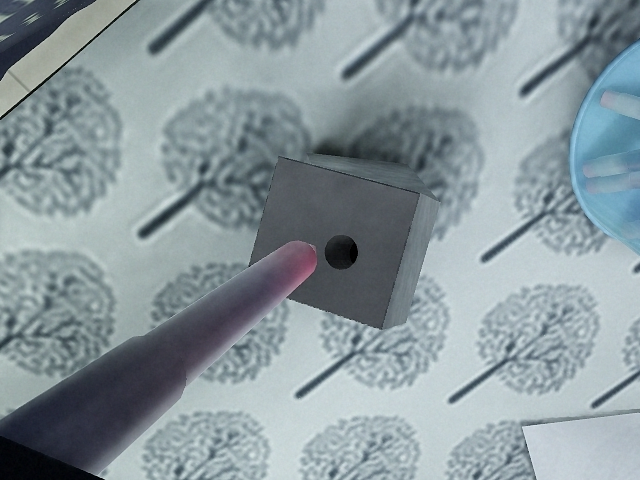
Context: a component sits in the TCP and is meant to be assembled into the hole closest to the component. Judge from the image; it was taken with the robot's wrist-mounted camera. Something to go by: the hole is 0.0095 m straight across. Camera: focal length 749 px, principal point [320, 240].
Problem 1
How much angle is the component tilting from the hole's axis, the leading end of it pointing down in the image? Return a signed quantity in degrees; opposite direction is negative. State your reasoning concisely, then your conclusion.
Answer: Leading end at [312, 248]
50 mm back along its center line: [256, 291]
If it were straight, that would be at [217, 241]
The difference has a component of 47.0 px down in the image
At about 5.57 px/mm, that's 47.0 / 5.57 = 8.4 mm
Its back end leans asin(8.4 / 50) = 10° that way, so its leading end points up in the image
So: -10
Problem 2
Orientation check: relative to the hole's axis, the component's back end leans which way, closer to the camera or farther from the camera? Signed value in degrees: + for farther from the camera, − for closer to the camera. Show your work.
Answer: Leading end at [312, 248]
50 mm back along its center line: [256, 291]
If it were straight, that would be at [217, 241]
The difference has a component of 39.0 px closer to the camera
At about 5.05 px/mm, that's 39.0 / 5.05 = 7.7 mm
Its back end leans asin(7.7 / 50) = 9° that way, so its leading end points farther from the camera
So: -9
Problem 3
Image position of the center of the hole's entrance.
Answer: [341, 252]
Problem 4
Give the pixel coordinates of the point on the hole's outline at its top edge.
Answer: [342, 234]
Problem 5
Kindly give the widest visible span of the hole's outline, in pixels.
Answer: 35
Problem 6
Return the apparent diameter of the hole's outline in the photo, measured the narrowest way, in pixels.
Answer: 33
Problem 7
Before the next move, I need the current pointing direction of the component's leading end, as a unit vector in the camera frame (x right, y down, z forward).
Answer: [0.19, -0.14, 0.97]
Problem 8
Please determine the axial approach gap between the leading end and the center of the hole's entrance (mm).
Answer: 22.6
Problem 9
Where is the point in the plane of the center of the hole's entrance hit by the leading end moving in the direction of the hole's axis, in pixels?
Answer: [340, 251]
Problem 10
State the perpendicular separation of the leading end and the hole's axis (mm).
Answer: 0.3
